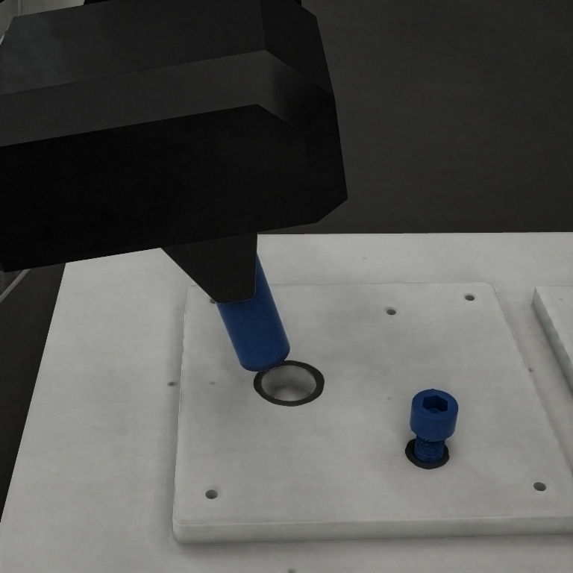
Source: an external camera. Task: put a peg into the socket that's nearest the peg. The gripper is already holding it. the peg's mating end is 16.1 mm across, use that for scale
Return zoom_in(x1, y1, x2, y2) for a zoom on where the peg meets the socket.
zoom_in(190, 280, 350, 440)
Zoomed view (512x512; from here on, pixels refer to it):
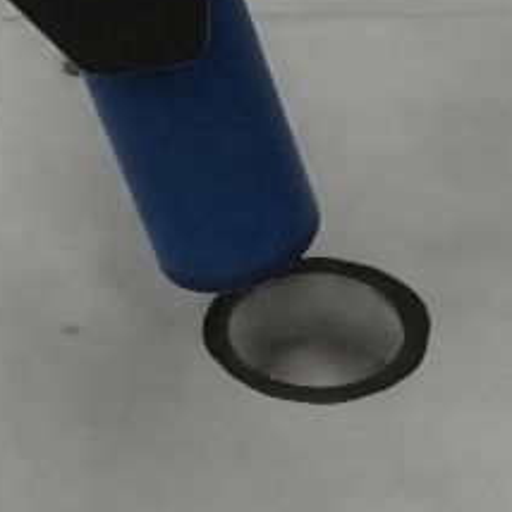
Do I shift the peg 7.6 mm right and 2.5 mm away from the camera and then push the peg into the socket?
No. Tilt the peg's top 16 degrees right and 2 degrees away from the camera, pivoting on its lower end. Then make that move, and push it straight in.
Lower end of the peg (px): (239, 238)
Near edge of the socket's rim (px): (316, 387)
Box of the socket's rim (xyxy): [228, 273, 404, 387]
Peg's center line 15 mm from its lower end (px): (194, 117)
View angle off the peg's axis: 51 degrees
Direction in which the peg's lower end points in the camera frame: [0.26, 0.78, 0.58]
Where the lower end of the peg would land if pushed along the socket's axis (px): (238, 343)
